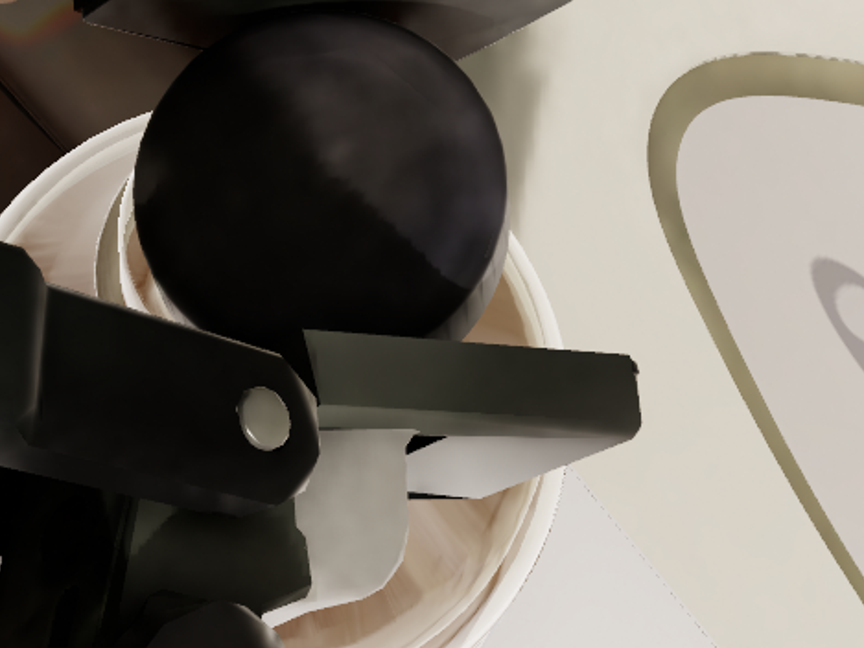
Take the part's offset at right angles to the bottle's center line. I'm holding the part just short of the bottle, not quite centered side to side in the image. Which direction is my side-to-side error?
Rightward.
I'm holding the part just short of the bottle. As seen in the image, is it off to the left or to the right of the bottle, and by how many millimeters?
To the right, 5.5 mm
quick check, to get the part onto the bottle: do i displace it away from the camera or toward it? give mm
away from the camera, 1.0 mm
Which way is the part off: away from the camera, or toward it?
toward
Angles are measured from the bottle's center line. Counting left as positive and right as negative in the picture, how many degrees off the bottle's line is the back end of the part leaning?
5.8°
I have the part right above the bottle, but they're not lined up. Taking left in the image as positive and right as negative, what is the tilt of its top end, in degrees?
5.8°
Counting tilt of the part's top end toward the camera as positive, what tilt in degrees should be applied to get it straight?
-2.7°
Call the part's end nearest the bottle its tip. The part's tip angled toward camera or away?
away
